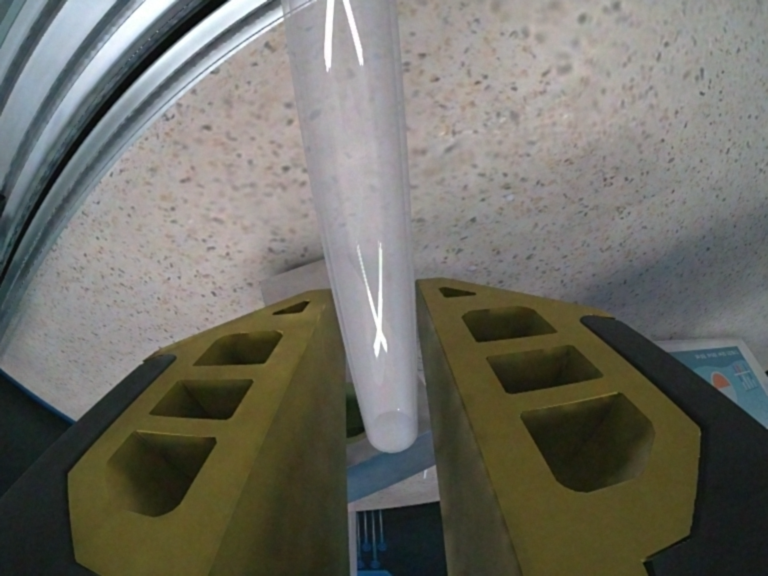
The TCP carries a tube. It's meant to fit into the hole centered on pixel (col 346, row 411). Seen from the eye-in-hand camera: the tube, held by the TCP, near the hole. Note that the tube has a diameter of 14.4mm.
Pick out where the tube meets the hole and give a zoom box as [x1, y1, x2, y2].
[260, 320, 500, 560]
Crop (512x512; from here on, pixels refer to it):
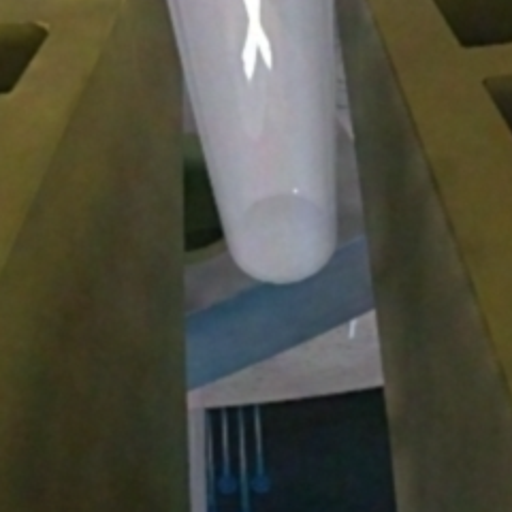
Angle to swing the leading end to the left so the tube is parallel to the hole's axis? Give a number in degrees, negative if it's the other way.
0
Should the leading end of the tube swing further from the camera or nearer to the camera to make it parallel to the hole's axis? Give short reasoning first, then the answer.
If it were straight, the tube would be seen about 22° from end-on
It's seen about 29° from end-on
Its back end leans 29 - 22 = 7° further from the camera, so its leading end points nearer to the camera
=> Further
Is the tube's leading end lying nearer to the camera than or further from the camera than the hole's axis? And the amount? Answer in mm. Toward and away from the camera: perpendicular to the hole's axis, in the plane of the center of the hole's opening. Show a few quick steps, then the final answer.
Leading end at (282, 235), hole at (184, 196)
Gap along the axis ≈ 5.0 mm
Pushed straight in, it lands at (283, 248)
Its miss has a component of 73.0 px nearer to the camera
Scale that way ≈ 6.43 px/mm
Offset = 73.0 / 6.43 = 11.4 mm
=> Nearer, 11.4 mm
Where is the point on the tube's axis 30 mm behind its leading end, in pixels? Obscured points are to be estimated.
(262, 91)
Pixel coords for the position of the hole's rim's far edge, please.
(174, 145)
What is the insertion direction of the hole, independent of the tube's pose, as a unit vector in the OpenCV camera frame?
[0.05, 0.71, 0.71]
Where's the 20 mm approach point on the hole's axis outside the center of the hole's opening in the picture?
(160, 127)
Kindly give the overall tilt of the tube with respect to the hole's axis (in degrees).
8°
